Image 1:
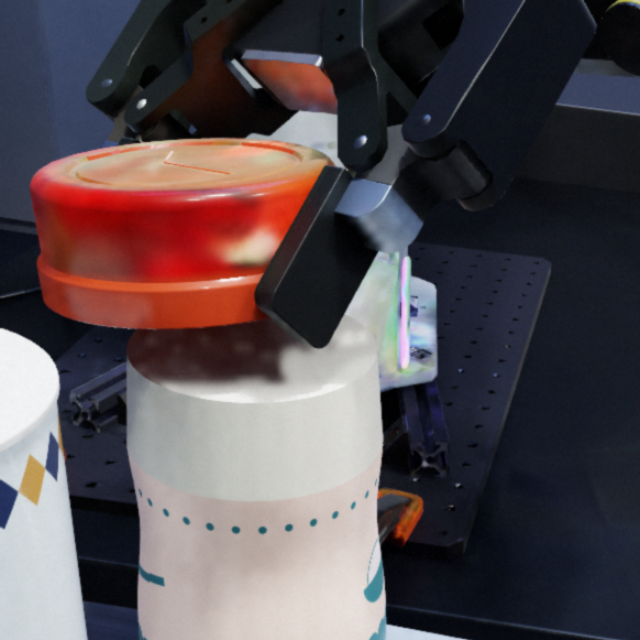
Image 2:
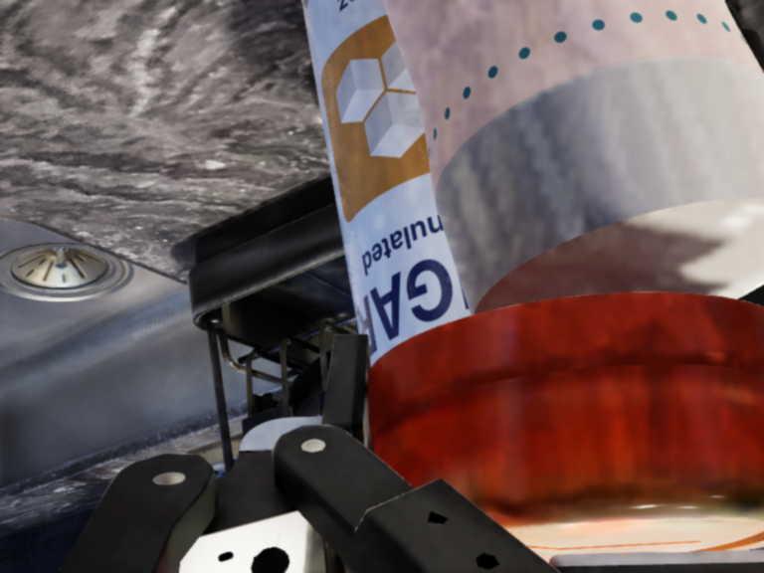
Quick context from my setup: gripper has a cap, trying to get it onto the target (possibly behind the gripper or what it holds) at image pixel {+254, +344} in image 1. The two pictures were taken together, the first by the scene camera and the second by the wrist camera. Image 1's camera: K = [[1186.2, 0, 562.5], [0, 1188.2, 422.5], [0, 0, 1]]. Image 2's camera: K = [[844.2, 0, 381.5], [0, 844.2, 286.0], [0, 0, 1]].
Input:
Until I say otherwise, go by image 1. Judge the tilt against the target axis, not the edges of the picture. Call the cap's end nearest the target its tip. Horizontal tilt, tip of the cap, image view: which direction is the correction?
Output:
Left
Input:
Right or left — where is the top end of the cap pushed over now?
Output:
It is pushed over to the left.
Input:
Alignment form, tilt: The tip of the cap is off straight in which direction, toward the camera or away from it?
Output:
The tip is off straight by 7° toward the camera.
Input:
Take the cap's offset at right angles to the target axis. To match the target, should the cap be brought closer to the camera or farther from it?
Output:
Closer
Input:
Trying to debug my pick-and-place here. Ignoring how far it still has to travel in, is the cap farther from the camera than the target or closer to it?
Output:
Farther
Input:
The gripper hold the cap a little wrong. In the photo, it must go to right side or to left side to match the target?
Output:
Right side
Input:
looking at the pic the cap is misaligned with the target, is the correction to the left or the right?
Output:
to the right
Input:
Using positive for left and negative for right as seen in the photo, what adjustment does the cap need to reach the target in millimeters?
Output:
-12.1 mm
